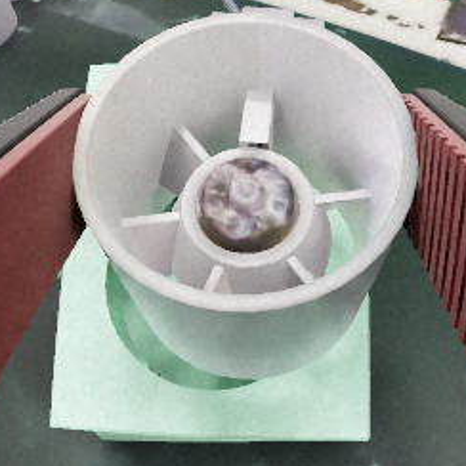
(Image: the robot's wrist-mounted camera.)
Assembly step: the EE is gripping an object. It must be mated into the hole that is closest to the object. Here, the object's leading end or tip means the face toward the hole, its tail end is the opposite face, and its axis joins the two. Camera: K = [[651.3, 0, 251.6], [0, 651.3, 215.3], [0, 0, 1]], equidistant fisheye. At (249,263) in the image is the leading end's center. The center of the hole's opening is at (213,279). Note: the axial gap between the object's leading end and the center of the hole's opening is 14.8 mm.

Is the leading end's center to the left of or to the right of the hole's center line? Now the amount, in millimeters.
right, 9.9 mm

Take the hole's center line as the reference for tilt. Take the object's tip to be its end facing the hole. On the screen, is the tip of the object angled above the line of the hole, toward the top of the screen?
No
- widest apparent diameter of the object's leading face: 232 px
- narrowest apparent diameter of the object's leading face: 216 px
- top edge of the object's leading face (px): (250,161)
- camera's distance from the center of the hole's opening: 16.9 cm
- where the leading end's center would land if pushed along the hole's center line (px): (251,277)
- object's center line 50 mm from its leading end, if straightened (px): (243,187)
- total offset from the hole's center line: 9.9 mm
